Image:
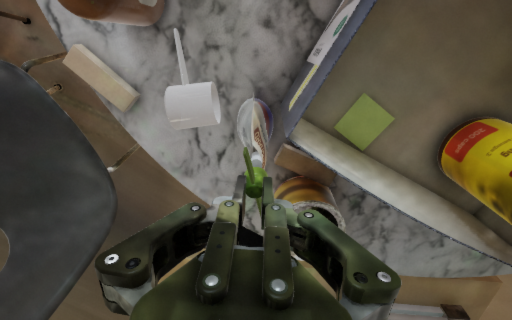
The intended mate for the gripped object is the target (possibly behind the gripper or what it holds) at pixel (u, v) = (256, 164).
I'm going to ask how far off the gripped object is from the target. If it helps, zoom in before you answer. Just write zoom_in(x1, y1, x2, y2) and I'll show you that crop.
zoom_in(200, 130, 300, 230)
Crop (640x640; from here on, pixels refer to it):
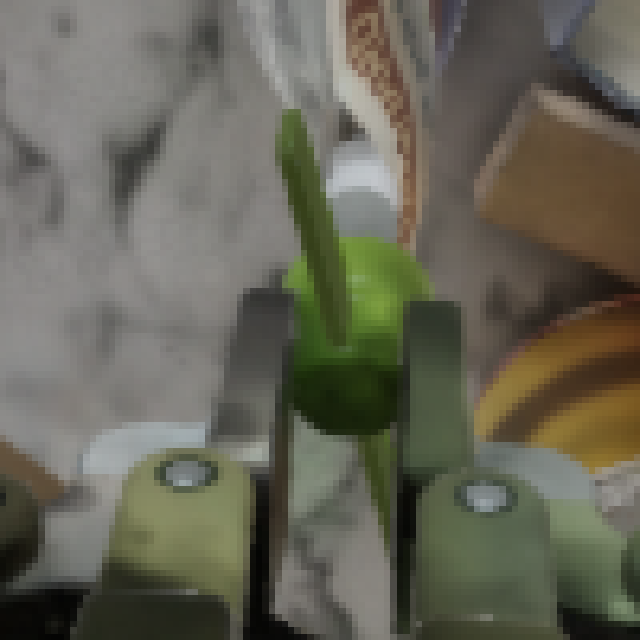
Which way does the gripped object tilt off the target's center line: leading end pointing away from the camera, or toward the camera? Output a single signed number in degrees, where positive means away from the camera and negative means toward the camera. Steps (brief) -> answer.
If it were straight, the gripped object would be seen about 28° from end-on
It's seen about 38° from end-on
Its tail end leans 38 - 28 = 10° away from the camera, so its leading end points toward the camera
Final answer: -10
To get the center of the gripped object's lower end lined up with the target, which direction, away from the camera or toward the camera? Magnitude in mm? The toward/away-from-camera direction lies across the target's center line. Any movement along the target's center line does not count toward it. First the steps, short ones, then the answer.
Leading end at (359, 284), target at (359, 223)
Gap along the axis ≈ 7.5 mm
Pushed straight on, it lands at (360, 256)
Its miss has a component of 33.0 px away from the camera
Scale that way ≈ 7.29 px/mm
Offset = 33.0 / 7.29 = 4.5 mm
Final answer: toward, 4.5 mm
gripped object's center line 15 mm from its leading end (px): (353, 367)
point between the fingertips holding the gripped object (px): (352, 368)
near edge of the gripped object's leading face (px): (363, 227)
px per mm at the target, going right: 8.2
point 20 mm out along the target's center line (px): (353, 301)
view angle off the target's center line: 26°
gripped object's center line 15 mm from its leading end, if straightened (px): (354, 347)
